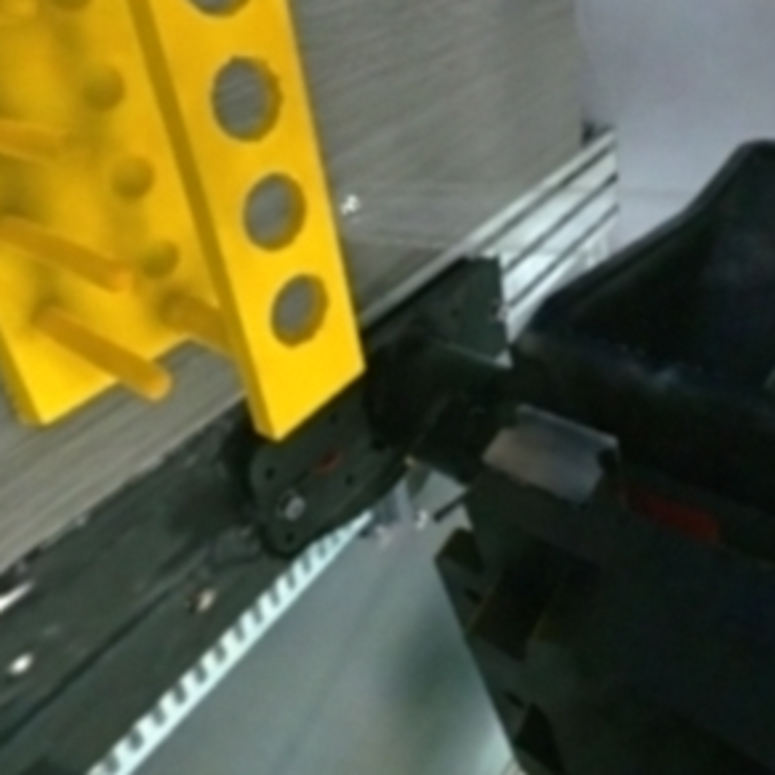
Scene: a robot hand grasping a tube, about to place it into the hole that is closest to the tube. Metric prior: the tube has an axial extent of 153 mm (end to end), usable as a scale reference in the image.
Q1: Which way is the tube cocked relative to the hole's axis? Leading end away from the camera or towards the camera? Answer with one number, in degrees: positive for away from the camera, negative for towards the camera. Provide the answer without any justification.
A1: -8

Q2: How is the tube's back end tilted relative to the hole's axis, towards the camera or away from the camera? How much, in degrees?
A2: Away, 8 deg

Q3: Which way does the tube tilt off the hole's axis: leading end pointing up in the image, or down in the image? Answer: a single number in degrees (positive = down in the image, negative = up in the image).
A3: 8

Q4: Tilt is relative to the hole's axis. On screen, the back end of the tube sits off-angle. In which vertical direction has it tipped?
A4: Up

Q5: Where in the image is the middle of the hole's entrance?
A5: (276, 211)

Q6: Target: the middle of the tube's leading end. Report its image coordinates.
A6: (336, 210)

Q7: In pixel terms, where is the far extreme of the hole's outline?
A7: (305, 218)

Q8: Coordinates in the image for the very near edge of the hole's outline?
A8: (244, 204)

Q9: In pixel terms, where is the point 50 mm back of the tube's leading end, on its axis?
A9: (525, 219)

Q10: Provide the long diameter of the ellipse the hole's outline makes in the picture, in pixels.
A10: 79 px

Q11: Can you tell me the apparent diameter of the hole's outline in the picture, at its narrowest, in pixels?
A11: 62 px

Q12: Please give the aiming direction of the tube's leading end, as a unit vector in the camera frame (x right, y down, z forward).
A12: [-0.88, -0.04, 0.48]

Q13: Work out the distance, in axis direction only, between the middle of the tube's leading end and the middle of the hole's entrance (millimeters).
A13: 24 mm

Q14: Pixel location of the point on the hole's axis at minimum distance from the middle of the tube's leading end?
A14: (338, 226)

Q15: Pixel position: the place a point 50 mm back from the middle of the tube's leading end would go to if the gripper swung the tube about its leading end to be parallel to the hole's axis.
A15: (505, 248)

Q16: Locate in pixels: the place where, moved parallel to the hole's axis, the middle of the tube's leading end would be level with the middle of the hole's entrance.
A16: (274, 197)
